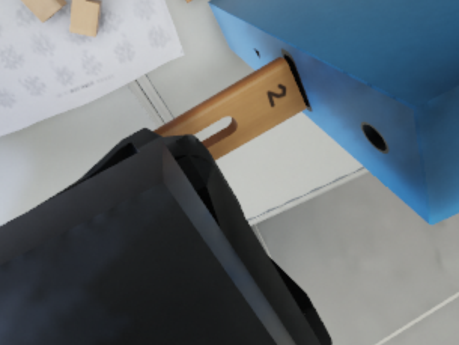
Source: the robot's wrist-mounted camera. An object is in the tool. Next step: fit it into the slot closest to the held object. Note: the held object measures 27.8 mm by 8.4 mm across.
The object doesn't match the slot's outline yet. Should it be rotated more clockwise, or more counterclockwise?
It should be rotated more clockwise.
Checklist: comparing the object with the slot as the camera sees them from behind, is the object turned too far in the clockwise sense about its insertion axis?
No
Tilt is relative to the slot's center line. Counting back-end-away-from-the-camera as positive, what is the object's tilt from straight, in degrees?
-4 degrees
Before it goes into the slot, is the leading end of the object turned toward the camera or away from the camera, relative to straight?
away
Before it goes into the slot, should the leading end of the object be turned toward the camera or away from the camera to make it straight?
toward
